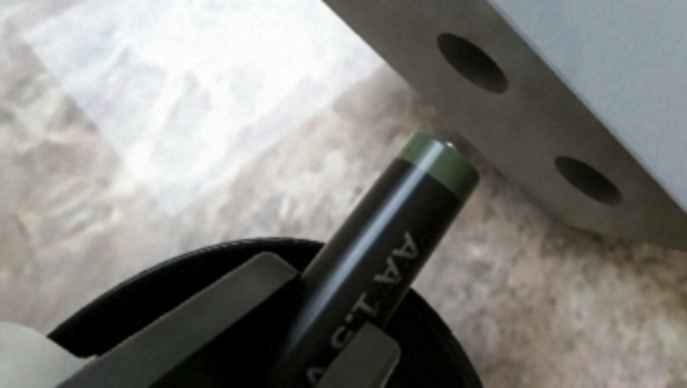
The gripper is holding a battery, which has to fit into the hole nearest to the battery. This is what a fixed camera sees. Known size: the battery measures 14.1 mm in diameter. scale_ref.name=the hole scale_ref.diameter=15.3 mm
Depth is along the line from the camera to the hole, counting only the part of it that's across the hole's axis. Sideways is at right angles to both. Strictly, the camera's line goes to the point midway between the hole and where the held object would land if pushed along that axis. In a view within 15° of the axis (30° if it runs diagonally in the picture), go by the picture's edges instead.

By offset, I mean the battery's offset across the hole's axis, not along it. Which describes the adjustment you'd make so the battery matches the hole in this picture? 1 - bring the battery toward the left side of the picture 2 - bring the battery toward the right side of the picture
1

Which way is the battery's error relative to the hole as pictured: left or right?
Right

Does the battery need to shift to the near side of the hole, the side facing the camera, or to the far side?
near

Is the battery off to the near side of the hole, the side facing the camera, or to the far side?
far

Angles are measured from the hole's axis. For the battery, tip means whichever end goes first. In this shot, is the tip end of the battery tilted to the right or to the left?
It's tilted to the left.

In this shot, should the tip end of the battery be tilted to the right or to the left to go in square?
It should be tilted to the right.
